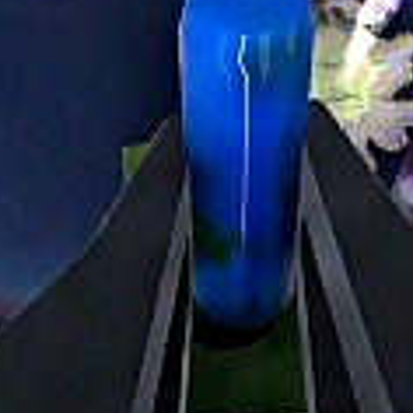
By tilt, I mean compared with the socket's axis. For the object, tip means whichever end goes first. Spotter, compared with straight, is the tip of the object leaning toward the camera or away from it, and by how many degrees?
Away from the camera, 4°

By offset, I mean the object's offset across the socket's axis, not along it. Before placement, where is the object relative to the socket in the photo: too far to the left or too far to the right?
It's too far to the right.

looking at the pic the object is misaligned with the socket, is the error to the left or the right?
to the right

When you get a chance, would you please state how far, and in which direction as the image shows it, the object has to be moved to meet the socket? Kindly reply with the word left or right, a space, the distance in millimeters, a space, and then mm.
left 2.6 mm

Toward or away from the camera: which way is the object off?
Away from the camera

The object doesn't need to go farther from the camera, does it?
No, it doesn't.
